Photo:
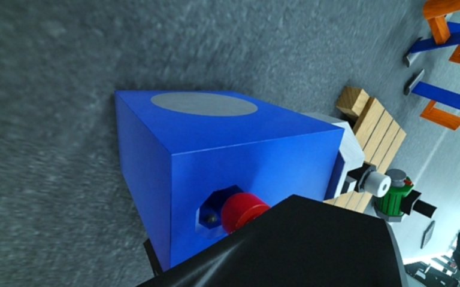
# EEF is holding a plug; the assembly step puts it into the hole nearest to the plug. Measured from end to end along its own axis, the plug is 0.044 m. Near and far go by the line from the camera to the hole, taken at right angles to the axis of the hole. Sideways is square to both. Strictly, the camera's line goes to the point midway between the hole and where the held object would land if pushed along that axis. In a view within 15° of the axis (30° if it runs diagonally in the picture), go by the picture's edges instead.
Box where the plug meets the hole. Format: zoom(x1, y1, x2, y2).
zoom(160, 137, 310, 287)
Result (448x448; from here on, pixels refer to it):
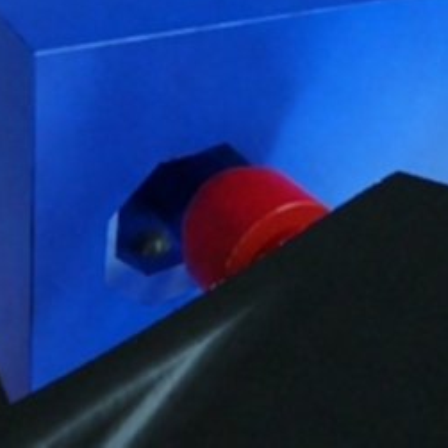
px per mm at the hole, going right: 8.2
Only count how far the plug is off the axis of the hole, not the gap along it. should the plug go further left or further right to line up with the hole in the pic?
further left
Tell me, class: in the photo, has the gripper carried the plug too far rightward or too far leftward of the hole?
It has carried it too far rightward.
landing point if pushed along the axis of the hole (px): (207, 194)
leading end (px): (226, 212)
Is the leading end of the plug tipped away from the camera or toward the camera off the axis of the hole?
away
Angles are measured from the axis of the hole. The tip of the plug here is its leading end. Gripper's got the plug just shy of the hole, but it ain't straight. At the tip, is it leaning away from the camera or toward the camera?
Away
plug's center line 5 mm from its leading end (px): (249, 234)
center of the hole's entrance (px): (186, 226)
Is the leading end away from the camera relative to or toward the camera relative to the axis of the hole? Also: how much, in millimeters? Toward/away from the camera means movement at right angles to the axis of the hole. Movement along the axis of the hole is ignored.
1 mm toward
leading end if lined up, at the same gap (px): (204, 245)
